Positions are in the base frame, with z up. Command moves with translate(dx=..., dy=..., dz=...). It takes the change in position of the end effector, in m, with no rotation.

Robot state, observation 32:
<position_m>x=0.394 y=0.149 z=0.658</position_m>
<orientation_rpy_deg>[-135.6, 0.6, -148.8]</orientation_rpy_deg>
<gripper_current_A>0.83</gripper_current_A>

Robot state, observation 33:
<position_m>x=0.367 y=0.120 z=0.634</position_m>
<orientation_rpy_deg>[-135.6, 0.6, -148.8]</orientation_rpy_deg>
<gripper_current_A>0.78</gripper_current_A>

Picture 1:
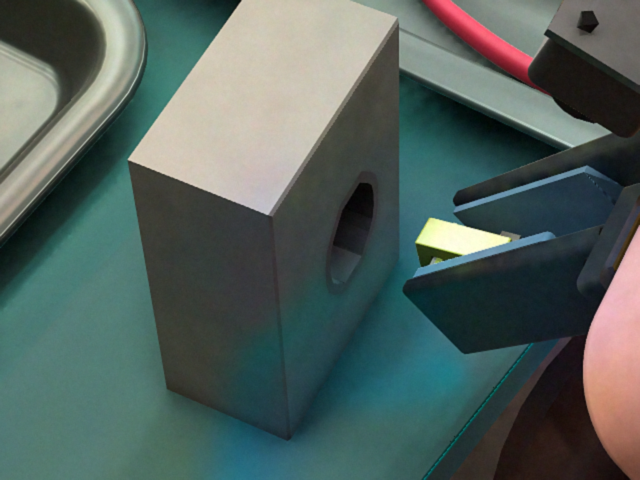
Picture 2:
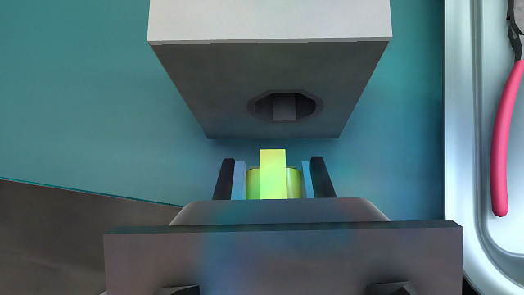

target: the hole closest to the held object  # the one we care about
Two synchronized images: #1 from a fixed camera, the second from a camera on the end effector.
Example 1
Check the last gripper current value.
0.78 A
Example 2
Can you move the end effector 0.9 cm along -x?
translate(dx=-0.009, dy=0.000, dz=0.000)
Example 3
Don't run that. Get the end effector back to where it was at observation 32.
translate(dx=0.027, dy=0.029, dz=0.024)
